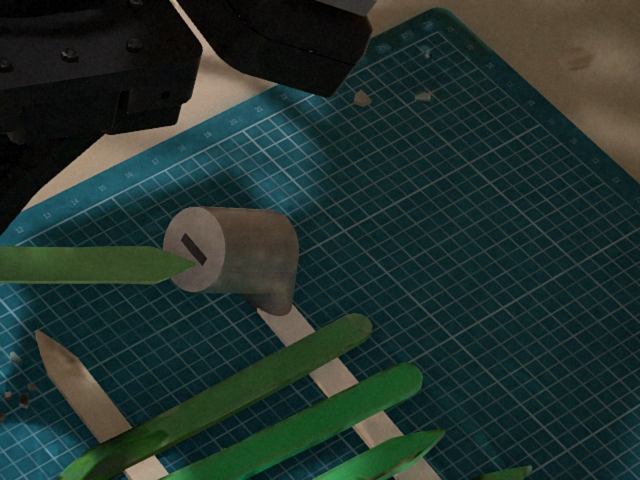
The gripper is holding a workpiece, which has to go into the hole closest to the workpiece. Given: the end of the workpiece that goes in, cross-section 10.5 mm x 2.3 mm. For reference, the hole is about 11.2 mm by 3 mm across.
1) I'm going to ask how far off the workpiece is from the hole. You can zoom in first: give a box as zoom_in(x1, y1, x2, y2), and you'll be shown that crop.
zoom_in(60, 180, 240, 360)
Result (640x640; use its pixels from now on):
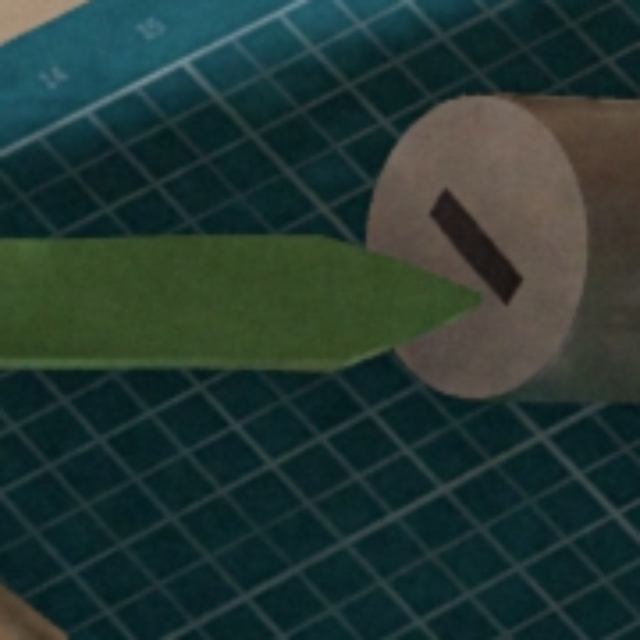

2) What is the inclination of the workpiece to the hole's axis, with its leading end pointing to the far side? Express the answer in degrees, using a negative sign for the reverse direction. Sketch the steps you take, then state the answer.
If it were straight, the workpiece would be seen about 43° from end-on
It's seen about 54° from end-on
Its rear end leans 54 - 43 = 11° to the far side, so its leading end points to the near side
Final answer: -11

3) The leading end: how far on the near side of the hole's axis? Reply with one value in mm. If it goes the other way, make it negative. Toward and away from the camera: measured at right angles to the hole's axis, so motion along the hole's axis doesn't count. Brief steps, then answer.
Leading end at (475, 303), hole at (475, 246)
Gap along the axis ≈ 1.8 mm
Pushed straight in, it lands at (491, 303)
Its miss has a component of 17.8 px to the near side
Scale that way ≈ 9.38 px/mm
Offset = 17.8 / 9.38 = 1.9 mm
Final answer: +1.9

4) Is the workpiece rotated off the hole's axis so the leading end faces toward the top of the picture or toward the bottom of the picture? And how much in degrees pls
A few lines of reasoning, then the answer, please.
Leading end at (475, 303)
30 mm back along its center line: (157, 299)
If it were straight, that would be at (204, 296)
The difference has a component of 4.4 px toward the bottom of the picture
At about 13.22 px/mm, that's 4.4 / 13.22 = 0.3 mm
Its rear end leans asin(0.3 / 30) = 1° that way, so its leading end points toward the top of the picture
Final answer: up, 1°

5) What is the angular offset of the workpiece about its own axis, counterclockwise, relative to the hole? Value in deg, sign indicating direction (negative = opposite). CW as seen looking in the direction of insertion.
-27
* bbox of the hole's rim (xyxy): [427, 185, 524, 308]
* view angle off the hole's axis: 43°
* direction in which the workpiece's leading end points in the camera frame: [0.77, 0.01, 0.63]
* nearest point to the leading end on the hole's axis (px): (459, 246)
